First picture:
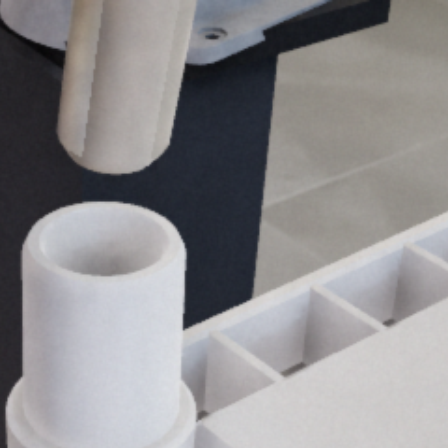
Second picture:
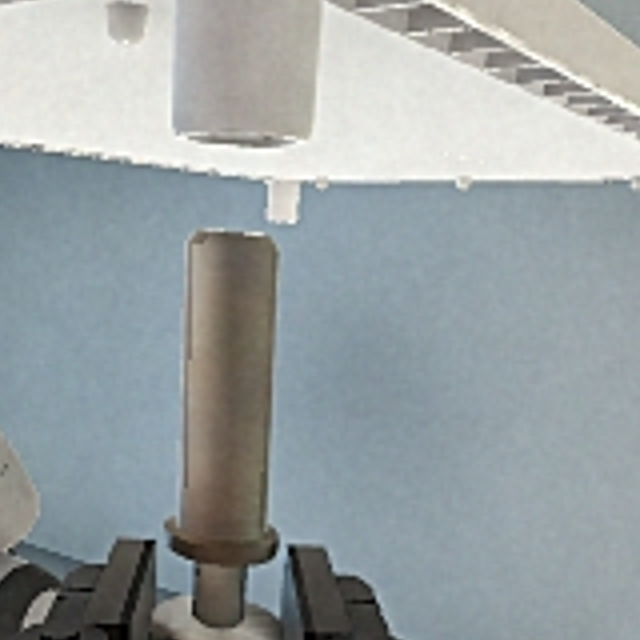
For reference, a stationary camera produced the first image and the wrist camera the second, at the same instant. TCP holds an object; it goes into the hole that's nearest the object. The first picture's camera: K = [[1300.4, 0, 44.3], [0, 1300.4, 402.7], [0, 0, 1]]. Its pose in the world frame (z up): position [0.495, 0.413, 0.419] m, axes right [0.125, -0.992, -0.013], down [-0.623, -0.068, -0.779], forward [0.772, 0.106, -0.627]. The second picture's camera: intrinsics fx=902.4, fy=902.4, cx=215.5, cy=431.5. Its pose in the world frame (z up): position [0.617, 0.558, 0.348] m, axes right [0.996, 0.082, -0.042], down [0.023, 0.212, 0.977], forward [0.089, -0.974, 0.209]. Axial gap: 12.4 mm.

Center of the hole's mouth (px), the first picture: x=103, y=240
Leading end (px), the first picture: x=108, y=152
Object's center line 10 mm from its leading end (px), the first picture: x=119, y=73
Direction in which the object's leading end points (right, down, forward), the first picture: [-0.09, 0.76, 0.65]
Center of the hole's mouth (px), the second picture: x=241, y=140
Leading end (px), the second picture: x=233, y=229
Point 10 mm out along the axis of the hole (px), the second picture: x=238, y=212
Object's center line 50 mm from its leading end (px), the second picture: x=211, y=541
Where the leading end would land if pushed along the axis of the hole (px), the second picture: x=237, y=140
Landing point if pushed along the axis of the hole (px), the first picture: x=106, y=243

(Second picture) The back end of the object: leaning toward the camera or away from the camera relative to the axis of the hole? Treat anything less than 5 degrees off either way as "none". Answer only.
Away

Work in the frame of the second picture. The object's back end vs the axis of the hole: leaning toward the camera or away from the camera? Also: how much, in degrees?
Away, 6 degrees

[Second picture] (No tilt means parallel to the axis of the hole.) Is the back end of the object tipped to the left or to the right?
left

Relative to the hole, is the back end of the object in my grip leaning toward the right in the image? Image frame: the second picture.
No

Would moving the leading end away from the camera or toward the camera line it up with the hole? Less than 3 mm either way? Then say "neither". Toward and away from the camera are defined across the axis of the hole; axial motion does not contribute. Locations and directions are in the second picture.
neither

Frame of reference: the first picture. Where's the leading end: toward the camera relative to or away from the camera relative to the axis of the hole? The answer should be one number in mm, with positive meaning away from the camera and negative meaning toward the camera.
-0.7
